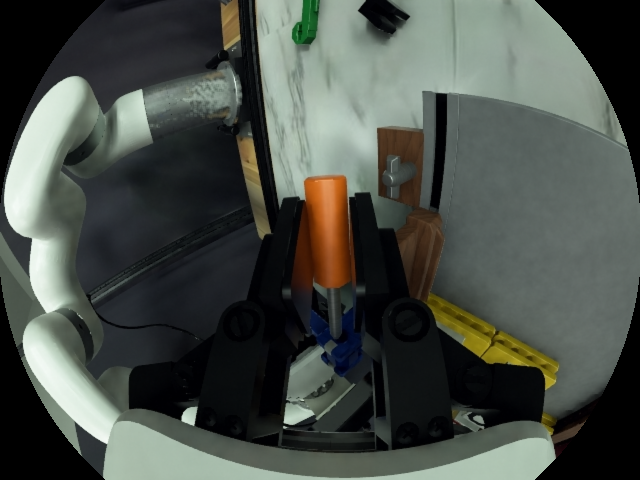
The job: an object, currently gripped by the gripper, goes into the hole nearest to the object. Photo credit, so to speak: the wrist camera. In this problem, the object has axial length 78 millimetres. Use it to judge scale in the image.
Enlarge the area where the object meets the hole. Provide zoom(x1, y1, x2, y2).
zoom(290, 280, 390, 380)
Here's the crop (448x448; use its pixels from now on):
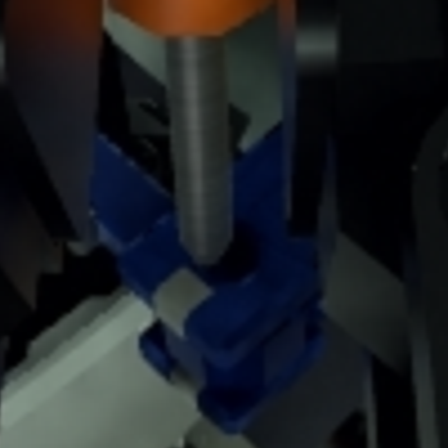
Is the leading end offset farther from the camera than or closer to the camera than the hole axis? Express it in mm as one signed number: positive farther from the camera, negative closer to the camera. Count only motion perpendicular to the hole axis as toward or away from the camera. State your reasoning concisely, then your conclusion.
Leading end at (207, 258), hole at (229, 252)
Gap along the axis ≈ 2.1 mm
Pushed straight in, it lands at (208, 267)
Its miss has a component of 13.0 px closer to the camera
Scale that way ≈ 7.22 px/mm
Offset = 13.0 / 7.22 = 1.8 mm
=> -1.8
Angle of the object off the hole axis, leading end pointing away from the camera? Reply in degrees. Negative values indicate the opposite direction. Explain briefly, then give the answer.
If it were straight, the object would be seen about 30° from end-on
It's seen about 44° from end-on
Its tail end leans 44 - 30 = 14° farther from the camera, so its leading end points closer to the camera
=> -14
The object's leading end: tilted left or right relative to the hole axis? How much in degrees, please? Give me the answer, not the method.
Left, 1°
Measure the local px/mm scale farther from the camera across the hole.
7.2
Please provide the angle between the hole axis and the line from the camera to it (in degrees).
31°
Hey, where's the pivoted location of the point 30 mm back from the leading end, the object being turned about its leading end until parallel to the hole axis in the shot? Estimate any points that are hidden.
(190, 95)
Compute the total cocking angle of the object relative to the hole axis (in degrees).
14°
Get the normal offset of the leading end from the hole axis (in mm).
3.2 mm
